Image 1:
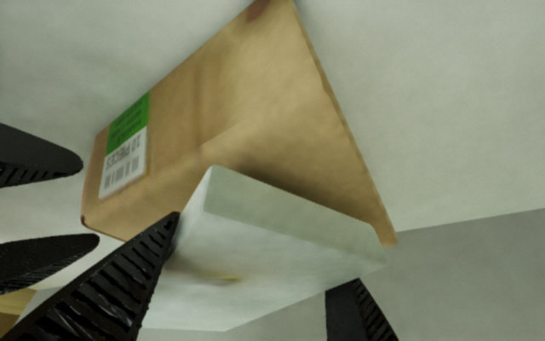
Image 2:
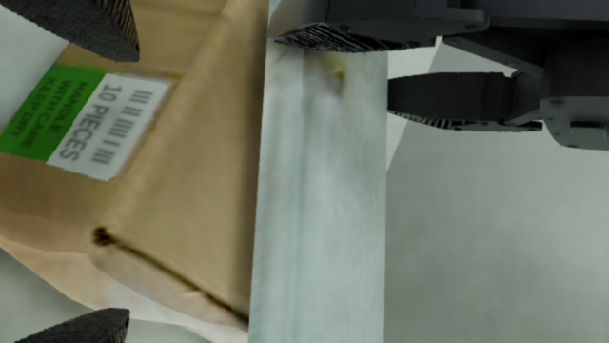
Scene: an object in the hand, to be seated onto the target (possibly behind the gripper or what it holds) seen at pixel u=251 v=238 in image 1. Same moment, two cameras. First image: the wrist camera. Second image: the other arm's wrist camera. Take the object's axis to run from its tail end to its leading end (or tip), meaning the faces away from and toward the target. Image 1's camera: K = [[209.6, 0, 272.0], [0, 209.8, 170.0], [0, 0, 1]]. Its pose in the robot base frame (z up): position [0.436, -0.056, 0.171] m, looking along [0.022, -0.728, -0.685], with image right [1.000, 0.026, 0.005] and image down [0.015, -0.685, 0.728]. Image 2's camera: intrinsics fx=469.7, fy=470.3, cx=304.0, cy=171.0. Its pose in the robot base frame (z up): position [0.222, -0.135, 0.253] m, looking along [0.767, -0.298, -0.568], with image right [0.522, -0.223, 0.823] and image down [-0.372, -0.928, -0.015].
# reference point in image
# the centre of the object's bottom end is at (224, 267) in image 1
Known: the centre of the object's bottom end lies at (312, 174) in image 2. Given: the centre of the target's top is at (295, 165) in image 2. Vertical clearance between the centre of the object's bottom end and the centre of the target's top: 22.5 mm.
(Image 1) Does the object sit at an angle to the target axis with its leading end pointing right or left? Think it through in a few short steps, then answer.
Leading end at (224, 267)
20 mm back along its center line: (220, 301)
If it were straight, that would be at (219, 301)
The difference has a component of 1.1 px right
At about 1.63 px/mm, that's 1.1 / 1.63 = 0.7 mm
Its tail end leans asin(0.7 / 20) = 2° that way, so its leading end points left
Answer: left
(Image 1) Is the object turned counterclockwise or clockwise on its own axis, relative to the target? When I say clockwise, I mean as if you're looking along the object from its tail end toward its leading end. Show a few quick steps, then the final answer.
Across its leading end, its midline runs from (155, 255) to (277, 277)
Matched to the target, that would run from (170, 244) to (261, 283)
So it's rolled about 24° counterclockwise
Answer: counterclockwise
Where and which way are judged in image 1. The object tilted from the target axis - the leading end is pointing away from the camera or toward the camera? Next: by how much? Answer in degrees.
away, 2°
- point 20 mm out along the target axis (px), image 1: (249, 265)
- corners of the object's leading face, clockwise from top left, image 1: (213, 160), (372, 223), (228, 305), (132, 295)
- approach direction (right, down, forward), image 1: [0.00, -0.73, 0.69]
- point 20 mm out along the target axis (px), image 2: (325, 164)
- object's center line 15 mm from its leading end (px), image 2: (338, 172)
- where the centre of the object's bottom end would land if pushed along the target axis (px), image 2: (277, 174)
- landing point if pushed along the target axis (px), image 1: (228, 237)
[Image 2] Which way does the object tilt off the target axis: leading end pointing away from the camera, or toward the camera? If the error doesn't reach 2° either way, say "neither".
neither
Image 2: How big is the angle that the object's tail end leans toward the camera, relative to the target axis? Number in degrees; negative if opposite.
-1
